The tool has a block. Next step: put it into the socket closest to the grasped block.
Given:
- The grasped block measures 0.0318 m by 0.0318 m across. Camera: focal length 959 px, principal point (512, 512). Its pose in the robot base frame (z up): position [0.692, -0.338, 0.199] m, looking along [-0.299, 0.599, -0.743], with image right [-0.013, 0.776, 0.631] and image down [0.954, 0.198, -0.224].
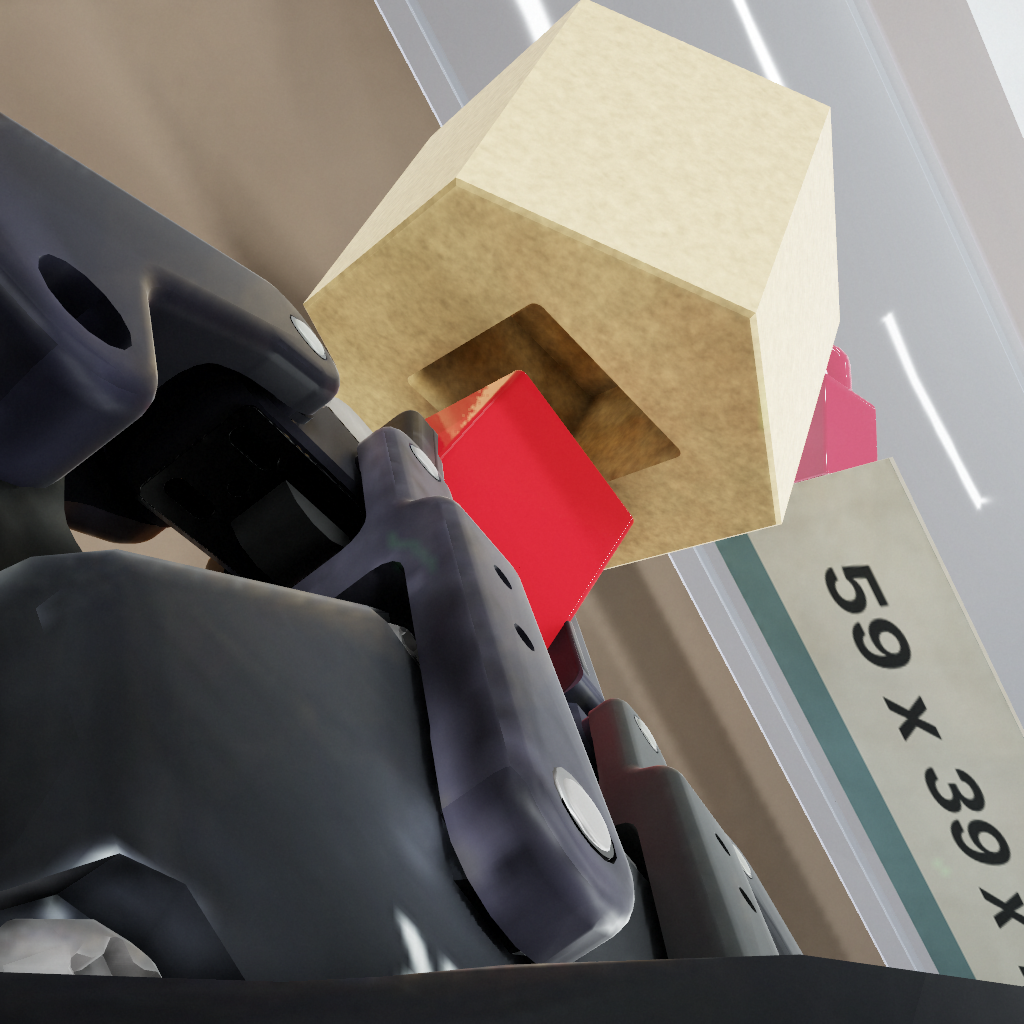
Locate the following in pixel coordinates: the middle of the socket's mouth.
(538, 415)

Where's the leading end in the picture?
(516, 473)

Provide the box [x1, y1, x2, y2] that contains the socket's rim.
[404, 300, 684, 505]

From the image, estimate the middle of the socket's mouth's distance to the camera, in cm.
16.2 cm

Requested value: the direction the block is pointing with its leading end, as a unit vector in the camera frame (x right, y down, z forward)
[0.48, -0.61, 0.63]

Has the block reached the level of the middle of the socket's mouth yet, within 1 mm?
no

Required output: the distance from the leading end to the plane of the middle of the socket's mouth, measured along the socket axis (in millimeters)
7.7 mm

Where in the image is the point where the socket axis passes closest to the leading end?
(522, 448)

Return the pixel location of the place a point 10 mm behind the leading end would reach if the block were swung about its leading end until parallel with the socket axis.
(493, 518)

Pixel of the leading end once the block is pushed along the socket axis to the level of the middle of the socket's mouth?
(532, 441)

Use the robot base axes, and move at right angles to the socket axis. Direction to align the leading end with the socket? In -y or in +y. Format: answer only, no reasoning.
-y

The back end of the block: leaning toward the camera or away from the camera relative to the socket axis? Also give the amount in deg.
toward, 7°

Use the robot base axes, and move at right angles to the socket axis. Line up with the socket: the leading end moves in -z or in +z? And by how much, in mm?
+z, 5.9 mm

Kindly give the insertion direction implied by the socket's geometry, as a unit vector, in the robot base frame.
[-0.89, 0.46, 0.00]

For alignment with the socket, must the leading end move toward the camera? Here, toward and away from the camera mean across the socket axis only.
yes

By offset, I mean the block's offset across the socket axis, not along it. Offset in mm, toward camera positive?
-7.1 mm

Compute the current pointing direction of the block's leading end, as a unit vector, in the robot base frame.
[-0.78, 0.63, -0.03]

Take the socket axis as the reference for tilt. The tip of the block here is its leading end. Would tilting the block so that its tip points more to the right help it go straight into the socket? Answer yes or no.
no

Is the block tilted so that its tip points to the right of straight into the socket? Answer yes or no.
yes

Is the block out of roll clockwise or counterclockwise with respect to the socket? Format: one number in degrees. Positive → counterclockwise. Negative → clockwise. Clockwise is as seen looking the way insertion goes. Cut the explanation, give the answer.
0

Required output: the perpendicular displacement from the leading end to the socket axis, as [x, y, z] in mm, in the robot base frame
[-1.9, -3.6, 5.9]

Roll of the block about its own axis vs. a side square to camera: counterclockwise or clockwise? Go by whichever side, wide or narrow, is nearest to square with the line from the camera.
clockwise
